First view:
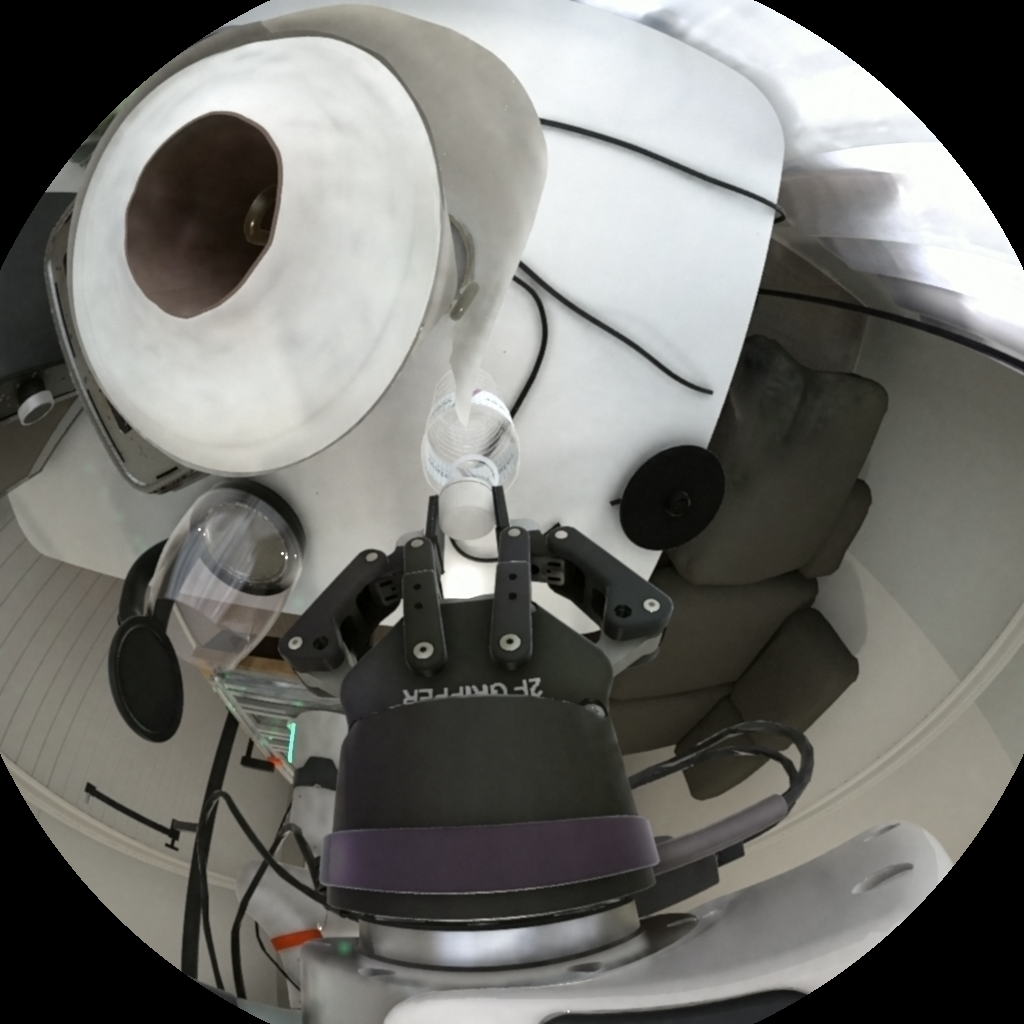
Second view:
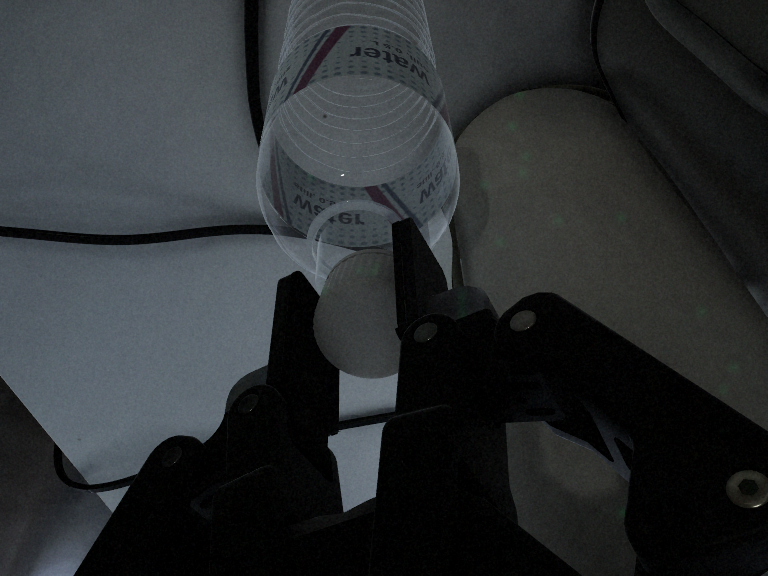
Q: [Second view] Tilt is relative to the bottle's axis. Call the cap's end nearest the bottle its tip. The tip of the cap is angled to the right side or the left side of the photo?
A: It is angled to the right side.

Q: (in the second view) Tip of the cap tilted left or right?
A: Right

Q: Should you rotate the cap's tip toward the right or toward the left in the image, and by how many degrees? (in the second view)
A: Toward the left, 6.6°

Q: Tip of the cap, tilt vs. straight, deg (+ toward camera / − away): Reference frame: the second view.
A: -16.4°

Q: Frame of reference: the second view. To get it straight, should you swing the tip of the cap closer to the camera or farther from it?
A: closer

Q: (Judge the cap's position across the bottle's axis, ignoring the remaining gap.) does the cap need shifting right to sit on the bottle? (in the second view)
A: no

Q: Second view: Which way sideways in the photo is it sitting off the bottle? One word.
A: right
